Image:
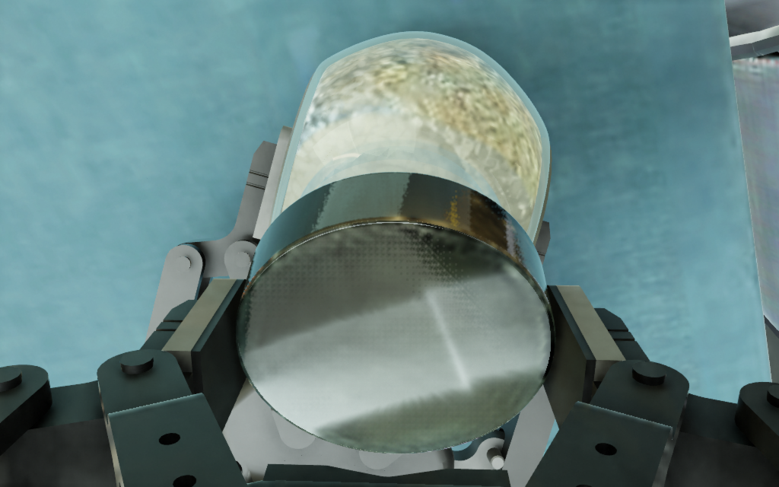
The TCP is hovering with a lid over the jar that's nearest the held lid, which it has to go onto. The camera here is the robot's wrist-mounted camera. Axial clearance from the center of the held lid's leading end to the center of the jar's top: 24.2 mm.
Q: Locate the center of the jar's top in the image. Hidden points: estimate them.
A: [396, 271]

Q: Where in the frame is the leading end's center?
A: [396, 298]

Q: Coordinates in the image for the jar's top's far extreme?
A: [388, 369]

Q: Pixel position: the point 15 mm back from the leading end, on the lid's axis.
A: [394, 345]

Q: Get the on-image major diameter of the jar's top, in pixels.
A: 235 px

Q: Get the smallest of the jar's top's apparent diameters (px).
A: 208 px

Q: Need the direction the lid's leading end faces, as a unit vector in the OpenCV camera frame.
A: [0.03, -0.58, 0.81]

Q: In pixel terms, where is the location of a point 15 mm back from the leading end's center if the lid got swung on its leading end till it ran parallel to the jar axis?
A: [393, 334]

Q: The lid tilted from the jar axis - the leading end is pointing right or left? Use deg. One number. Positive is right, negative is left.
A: -2

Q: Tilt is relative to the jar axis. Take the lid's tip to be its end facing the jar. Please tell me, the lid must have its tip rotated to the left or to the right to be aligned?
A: To the right.

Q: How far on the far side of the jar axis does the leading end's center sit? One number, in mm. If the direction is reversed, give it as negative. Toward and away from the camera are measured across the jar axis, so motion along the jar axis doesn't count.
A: -6

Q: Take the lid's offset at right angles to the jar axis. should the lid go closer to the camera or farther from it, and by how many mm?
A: farther from the camera, 6 mm

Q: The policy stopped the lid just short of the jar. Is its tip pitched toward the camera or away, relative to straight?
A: Its tip is pitched toward the camera.

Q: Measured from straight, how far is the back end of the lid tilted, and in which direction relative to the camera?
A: 11°, away from the camera
